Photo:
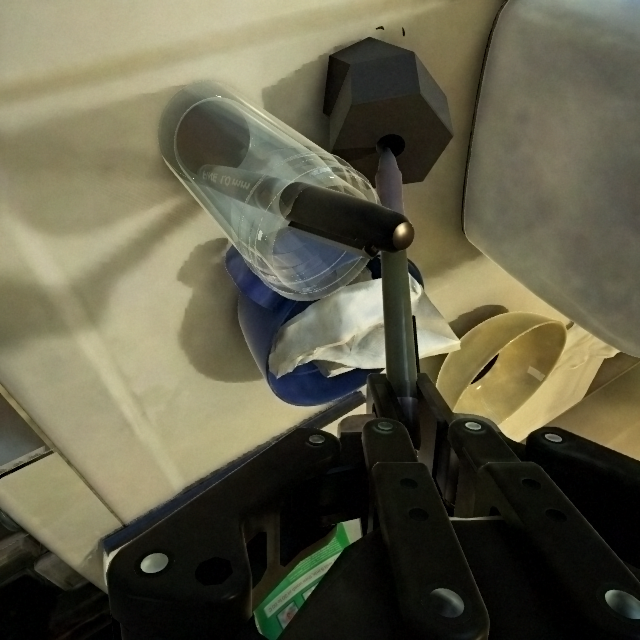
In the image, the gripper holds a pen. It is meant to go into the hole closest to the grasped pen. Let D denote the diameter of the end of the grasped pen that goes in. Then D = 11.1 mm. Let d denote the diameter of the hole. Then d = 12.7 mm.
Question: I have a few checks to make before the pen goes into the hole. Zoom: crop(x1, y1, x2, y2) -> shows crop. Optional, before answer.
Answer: crop(320, 100, 450, 230)
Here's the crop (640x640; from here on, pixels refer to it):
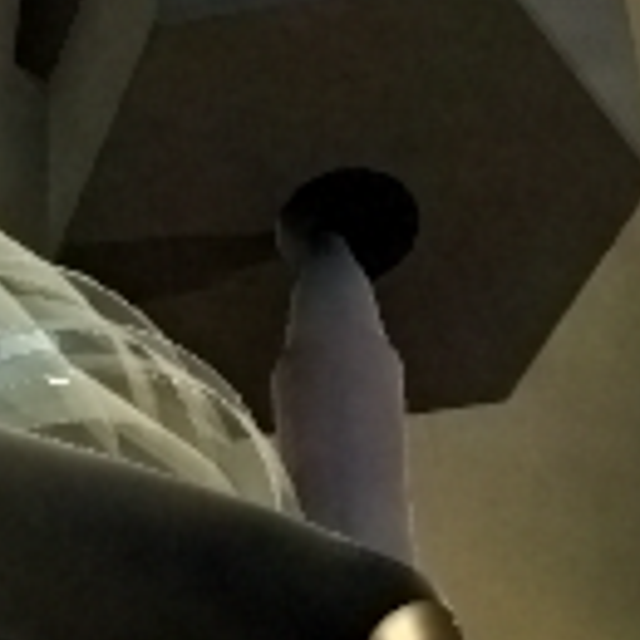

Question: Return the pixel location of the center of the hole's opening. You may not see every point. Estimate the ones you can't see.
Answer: (347, 228)

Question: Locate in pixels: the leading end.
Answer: (328, 243)

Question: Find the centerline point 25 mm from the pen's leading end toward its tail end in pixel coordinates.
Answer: (342, 457)

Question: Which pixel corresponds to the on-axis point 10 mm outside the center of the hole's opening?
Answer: (354, 305)

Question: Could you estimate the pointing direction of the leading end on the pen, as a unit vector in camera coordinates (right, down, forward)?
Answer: [0.02, -0.89, 0.46]

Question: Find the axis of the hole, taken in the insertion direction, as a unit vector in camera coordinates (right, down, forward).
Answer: [0.01, -0.86, 0.52]

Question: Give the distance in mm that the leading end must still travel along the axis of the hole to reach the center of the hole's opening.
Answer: 1.8 mm

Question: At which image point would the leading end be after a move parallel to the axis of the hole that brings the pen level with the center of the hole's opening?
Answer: (327, 230)

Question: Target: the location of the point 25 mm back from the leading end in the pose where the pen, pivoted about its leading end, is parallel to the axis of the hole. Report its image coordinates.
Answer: (345, 443)

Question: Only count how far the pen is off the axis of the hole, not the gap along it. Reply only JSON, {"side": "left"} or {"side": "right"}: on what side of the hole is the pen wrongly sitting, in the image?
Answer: {"side": "left"}

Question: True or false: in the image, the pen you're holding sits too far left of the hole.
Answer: True

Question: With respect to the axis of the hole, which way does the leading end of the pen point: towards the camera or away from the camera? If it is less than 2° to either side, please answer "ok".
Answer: towards

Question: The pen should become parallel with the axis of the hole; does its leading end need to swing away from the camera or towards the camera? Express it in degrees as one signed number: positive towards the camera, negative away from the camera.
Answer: -3
